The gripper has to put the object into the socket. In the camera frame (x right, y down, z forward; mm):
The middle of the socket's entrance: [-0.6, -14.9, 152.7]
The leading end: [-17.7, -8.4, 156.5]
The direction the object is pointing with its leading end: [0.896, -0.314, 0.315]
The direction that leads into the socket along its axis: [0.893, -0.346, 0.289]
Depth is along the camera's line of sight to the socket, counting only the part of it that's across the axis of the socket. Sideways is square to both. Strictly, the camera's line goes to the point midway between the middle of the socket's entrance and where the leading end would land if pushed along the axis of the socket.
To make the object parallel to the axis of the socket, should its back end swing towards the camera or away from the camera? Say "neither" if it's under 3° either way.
neither
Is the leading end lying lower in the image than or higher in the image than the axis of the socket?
Lower
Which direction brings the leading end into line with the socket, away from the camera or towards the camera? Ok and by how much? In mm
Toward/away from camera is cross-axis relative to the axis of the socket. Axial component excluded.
8.9 mm towards
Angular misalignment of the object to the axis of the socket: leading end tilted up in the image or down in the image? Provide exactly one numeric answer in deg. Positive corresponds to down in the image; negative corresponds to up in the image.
2
